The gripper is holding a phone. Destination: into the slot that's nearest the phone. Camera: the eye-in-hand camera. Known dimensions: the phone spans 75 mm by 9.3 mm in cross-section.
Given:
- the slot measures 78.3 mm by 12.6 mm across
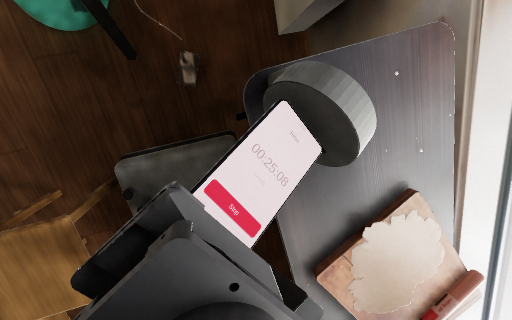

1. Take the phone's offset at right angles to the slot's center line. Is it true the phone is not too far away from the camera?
Yes

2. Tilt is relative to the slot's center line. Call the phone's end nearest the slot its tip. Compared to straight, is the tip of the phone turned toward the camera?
No

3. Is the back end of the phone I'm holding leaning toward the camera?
Yes.
